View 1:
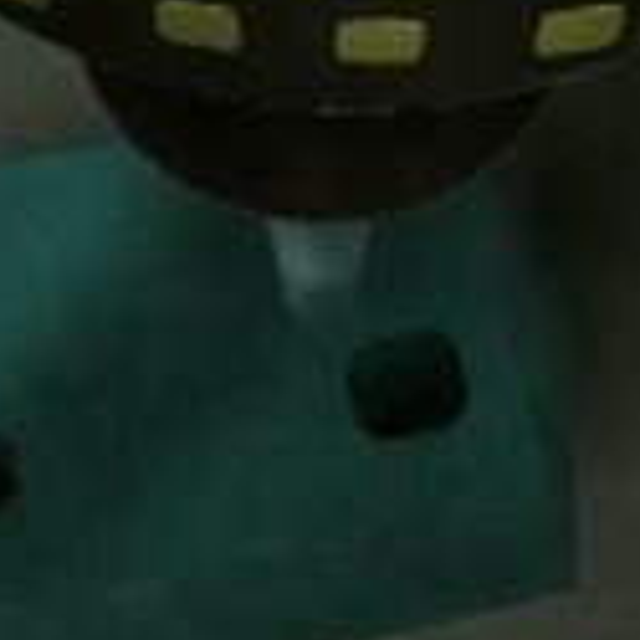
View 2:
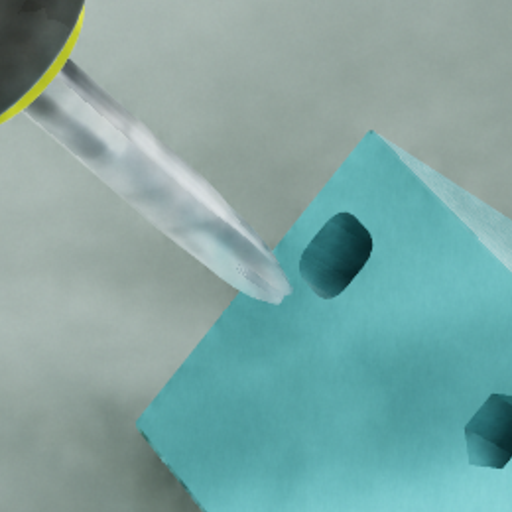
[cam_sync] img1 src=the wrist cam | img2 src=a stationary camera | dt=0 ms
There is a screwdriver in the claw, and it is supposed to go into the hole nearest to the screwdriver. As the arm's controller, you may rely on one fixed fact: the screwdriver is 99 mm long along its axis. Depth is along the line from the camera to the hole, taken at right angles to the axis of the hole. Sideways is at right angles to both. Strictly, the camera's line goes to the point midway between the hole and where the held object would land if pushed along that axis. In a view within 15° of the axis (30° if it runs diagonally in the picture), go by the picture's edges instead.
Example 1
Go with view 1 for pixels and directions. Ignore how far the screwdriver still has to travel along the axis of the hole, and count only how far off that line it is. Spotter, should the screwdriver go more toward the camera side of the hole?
Yes
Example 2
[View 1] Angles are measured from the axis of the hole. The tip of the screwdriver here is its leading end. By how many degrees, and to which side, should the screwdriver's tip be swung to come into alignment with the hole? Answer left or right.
8 degrees, right
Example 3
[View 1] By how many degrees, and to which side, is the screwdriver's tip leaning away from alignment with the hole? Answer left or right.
8 degrees, left
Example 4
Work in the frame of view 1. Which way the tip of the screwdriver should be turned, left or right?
It should be turned to the right.
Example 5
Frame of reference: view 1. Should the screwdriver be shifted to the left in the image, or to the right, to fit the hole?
It should be shifted to the right.
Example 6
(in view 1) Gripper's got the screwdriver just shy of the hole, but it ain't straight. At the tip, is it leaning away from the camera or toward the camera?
Away
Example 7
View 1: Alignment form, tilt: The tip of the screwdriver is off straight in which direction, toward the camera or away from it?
The tip is off straight by 9° away from the camera.
